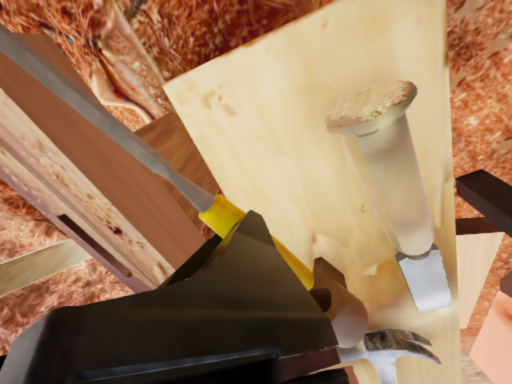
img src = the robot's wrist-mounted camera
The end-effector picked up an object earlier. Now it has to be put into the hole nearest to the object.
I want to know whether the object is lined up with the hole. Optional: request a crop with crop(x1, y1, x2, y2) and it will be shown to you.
crop(260, 220, 360, 320)
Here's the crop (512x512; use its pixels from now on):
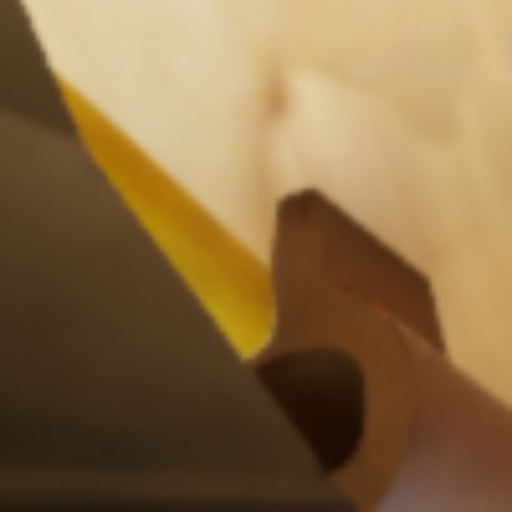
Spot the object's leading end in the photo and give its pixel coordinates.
(230, 322)
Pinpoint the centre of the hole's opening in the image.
(297, 413)
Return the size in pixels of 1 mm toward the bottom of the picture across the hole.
6.4
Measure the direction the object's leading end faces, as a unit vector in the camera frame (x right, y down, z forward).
[0.64, 0.62, 0.45]
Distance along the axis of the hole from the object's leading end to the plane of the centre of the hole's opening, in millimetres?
13 mm
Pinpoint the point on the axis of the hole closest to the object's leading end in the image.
(245, 377)
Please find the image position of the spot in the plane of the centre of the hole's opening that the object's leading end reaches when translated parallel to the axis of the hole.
(279, 358)
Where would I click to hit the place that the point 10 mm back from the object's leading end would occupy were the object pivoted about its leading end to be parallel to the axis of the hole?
(190, 294)
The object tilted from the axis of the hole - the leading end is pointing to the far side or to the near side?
Far side
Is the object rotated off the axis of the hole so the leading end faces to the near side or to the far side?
Far side
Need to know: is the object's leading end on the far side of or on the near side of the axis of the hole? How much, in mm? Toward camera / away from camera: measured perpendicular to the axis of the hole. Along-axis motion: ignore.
Far side, 9 mm
